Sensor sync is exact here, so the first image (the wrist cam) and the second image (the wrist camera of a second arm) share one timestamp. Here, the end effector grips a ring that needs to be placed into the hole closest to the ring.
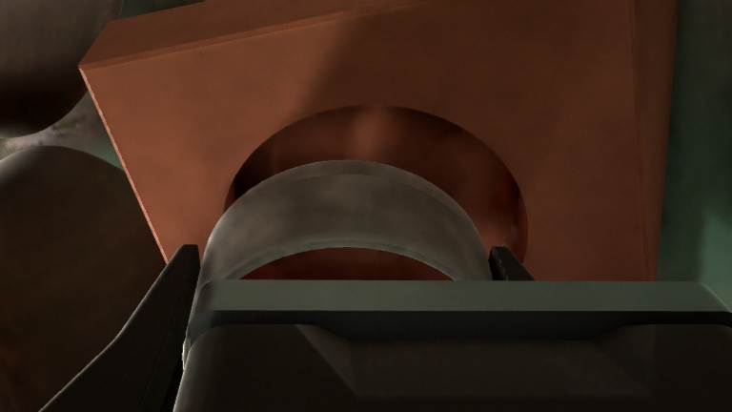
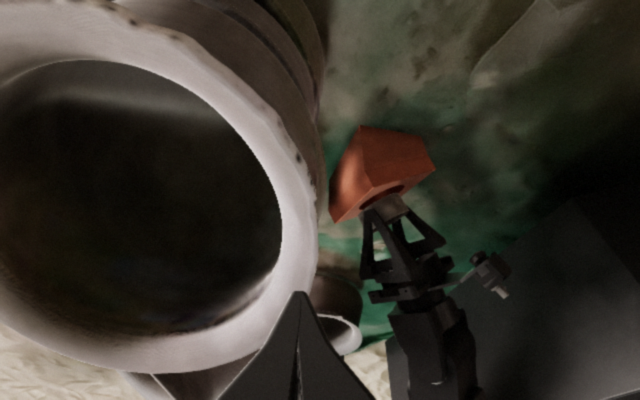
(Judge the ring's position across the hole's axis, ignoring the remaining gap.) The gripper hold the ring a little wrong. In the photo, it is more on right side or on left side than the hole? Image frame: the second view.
Left side

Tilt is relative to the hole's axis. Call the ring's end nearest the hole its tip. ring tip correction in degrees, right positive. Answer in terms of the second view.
3

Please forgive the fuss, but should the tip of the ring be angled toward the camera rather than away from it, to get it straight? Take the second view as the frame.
No

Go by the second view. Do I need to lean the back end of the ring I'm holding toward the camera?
Yes.
